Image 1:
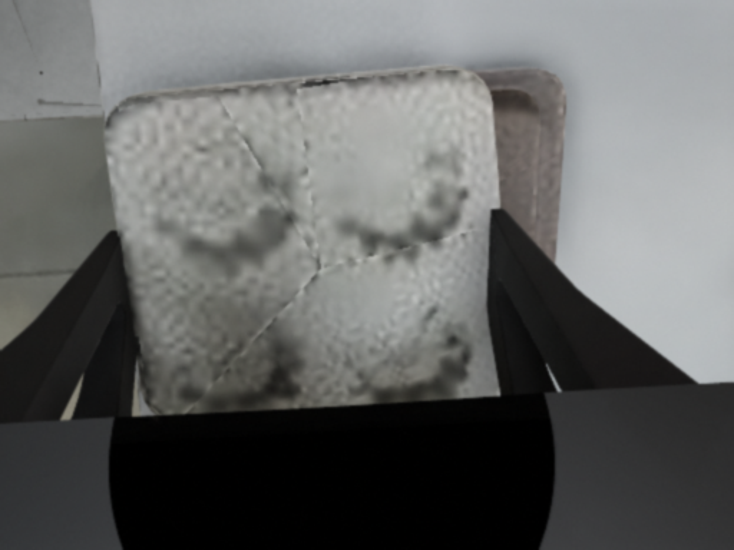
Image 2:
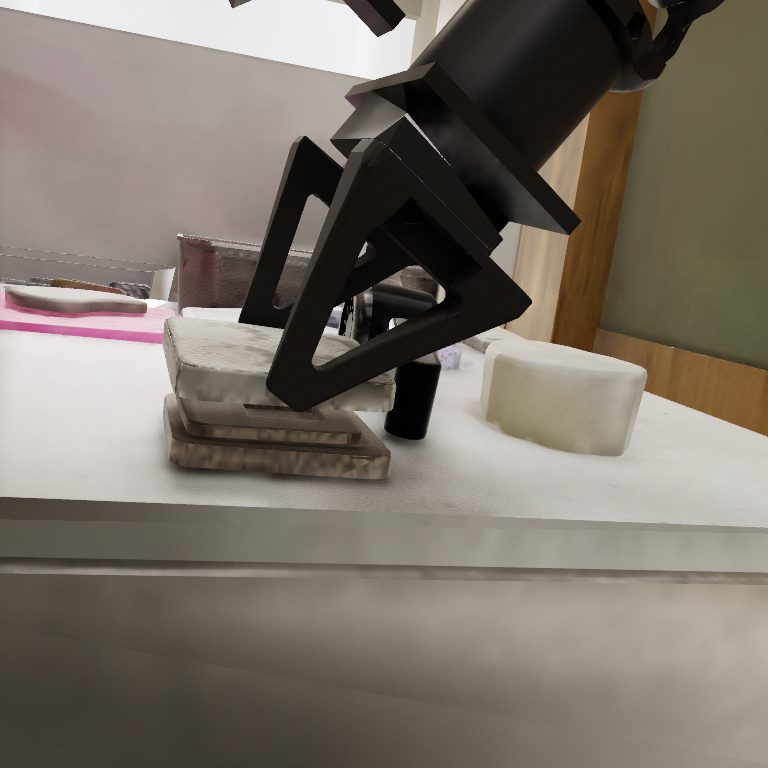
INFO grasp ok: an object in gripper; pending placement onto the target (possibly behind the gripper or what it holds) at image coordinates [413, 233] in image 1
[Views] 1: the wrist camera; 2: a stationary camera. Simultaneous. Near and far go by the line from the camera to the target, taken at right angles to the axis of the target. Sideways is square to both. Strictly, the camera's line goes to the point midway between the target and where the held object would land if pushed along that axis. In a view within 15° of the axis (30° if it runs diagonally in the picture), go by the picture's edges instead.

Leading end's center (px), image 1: (314, 258)
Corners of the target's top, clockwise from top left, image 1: (274, 99), (547, 91), (530, 347), (288, 365)
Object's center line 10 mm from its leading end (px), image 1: (314, 272)
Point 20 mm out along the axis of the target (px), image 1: (431, 257)
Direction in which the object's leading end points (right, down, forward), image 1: [-0.07, -0.32, 0.95]
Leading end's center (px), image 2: (278, 373)
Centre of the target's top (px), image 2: (266, 406)
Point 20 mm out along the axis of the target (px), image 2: (271, 356)
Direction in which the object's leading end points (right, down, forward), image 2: [-0.15, 0.96, 0.25]
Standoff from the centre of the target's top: 18.3 mm
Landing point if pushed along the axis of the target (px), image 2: (272, 422)
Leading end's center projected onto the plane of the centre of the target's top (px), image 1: (308, 235)
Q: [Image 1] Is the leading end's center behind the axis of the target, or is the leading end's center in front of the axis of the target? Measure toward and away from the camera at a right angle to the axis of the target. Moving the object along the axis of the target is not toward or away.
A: In front
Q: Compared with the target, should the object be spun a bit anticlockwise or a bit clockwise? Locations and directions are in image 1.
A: clockwise
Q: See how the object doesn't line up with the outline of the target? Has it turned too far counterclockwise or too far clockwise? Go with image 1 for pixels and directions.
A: counterclockwise
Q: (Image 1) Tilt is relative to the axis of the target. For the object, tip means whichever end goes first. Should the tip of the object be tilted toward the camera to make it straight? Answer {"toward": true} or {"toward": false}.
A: {"toward": true}
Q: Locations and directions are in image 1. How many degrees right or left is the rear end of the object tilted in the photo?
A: 4° left.
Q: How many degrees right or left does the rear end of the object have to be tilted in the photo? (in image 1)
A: 4° right.
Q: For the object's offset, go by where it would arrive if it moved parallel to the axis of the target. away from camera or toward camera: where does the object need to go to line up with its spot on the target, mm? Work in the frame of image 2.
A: away from camera, 25.9 mm
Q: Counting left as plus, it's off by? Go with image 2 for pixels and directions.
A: -3.0 mm
